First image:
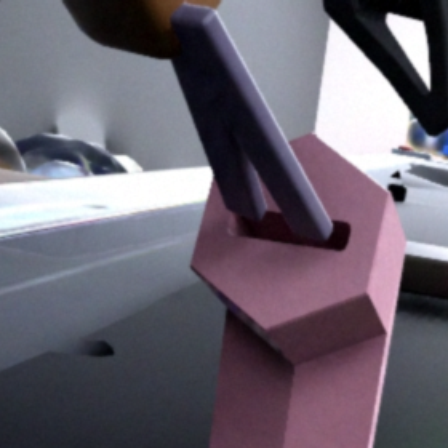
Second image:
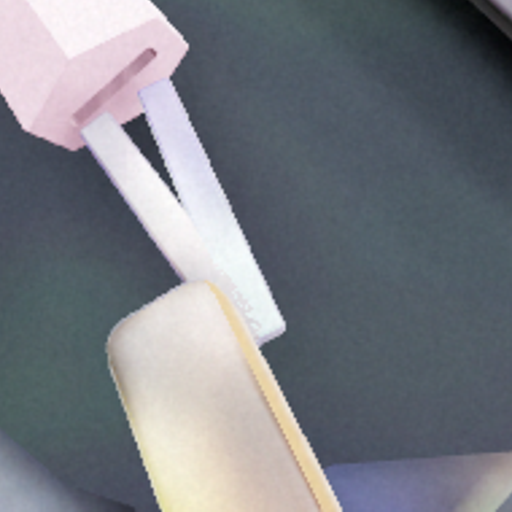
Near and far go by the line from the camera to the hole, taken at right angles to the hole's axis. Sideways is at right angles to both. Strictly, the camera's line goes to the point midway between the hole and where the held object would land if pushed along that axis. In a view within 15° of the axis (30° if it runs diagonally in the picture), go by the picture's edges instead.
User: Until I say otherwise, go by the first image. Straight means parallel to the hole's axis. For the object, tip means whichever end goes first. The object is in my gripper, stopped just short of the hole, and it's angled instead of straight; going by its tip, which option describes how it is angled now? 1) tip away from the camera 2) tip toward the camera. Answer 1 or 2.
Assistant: 2
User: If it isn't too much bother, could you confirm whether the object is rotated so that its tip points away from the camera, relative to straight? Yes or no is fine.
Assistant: No
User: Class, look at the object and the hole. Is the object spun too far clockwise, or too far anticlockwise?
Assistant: clockwise
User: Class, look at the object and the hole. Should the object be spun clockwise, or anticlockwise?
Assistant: anticlockwise
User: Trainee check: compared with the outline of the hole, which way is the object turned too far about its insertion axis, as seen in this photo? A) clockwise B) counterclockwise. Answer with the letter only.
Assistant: A
